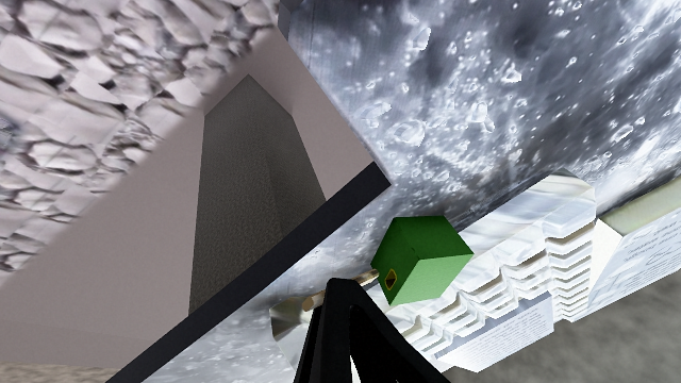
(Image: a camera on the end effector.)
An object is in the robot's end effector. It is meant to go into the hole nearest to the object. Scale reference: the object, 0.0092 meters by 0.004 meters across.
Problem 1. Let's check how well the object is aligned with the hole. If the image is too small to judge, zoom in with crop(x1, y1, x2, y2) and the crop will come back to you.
crop(330, 200, 440, 310)
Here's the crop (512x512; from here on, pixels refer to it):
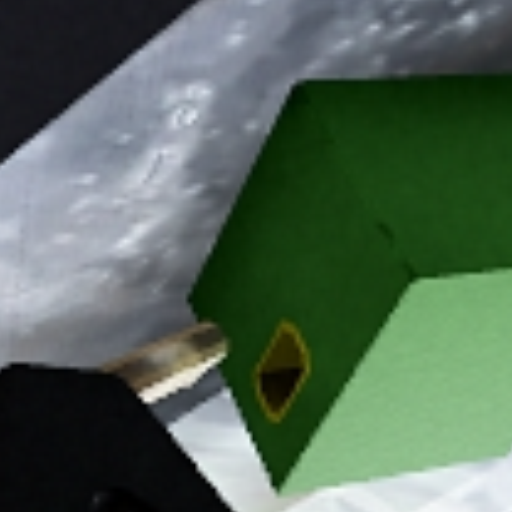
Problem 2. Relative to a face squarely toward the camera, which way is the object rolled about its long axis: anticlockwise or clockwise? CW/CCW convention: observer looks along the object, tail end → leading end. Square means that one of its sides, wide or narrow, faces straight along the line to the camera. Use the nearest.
Anticlockwise
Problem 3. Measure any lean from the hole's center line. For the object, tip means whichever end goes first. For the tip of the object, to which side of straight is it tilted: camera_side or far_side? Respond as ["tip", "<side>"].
["tip", "far_side"]
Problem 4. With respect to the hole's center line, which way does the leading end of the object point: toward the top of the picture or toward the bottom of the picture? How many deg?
Up, 11°
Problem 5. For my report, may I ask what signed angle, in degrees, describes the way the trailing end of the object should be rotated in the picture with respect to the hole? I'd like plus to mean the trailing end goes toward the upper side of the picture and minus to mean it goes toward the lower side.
+11°
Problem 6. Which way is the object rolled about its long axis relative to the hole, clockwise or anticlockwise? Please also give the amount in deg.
Clockwise, 10°
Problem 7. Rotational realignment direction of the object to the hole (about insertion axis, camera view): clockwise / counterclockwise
counterclockwise
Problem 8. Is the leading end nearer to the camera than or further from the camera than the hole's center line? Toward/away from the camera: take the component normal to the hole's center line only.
Nearer
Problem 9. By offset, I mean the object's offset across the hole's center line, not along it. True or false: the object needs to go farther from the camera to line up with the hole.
True
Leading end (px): (199, 352)
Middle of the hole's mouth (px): (280, 372)
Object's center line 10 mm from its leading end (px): (141, 377)
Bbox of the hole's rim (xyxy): [258, 330, 303, 413]
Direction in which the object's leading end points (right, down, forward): [0.70, -0.07, 0.71]
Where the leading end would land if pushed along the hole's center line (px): (300, 339)
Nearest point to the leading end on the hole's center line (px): (181, 385)
